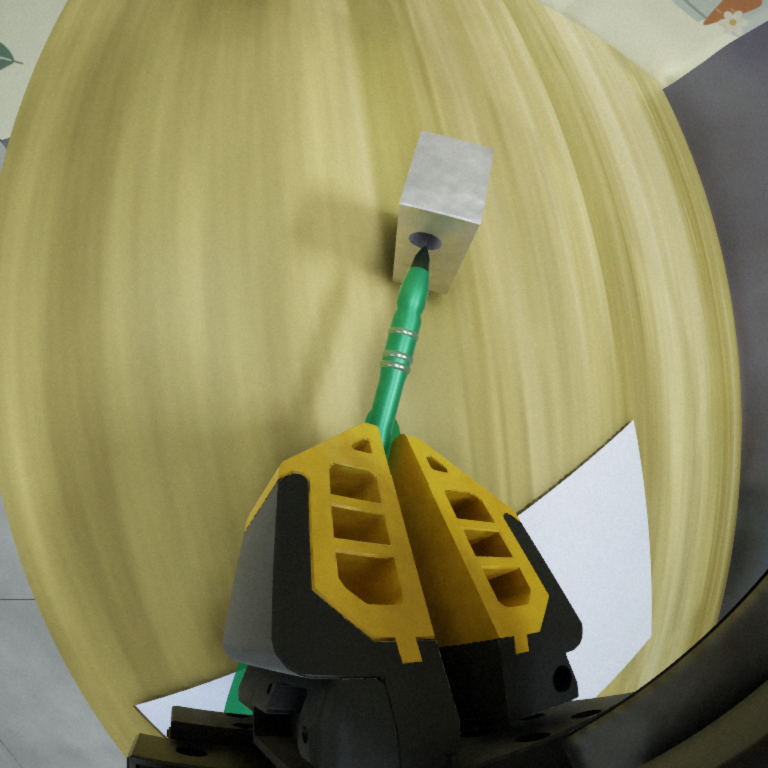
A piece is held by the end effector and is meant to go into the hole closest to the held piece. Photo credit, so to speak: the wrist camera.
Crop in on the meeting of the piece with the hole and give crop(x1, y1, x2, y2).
crop(320, 200, 480, 360)
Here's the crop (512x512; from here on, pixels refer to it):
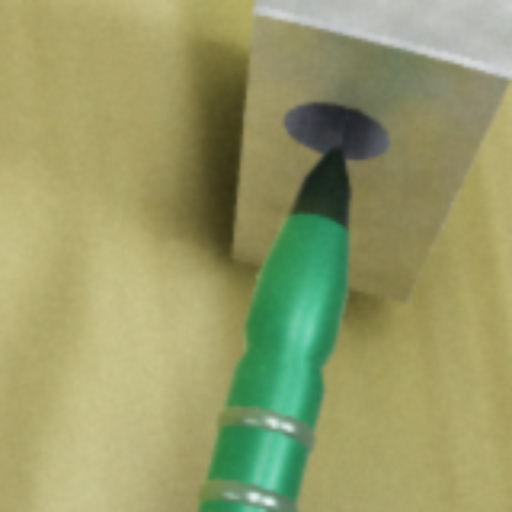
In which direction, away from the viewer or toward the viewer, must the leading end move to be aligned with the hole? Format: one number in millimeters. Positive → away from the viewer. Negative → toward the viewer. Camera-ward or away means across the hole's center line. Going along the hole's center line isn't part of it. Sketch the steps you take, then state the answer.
Leading end at (335, 151), hole at (336, 132)
Gap along the axis ≈ 0.1 mm
Pushed straight in, it lands at (335, 151)
Its miss has a component of 18.4 px away from the viewer
Scale that way ≈ 4.87 px/mm
Offset = 18.4 / 4.87 = 3.8 mm
Final answer: -3.8
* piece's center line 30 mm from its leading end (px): (266, 431)
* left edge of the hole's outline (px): (283, 119)
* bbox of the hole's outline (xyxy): [283, 103, 390, 159]
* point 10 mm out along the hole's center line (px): (314, 221)
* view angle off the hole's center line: 61°
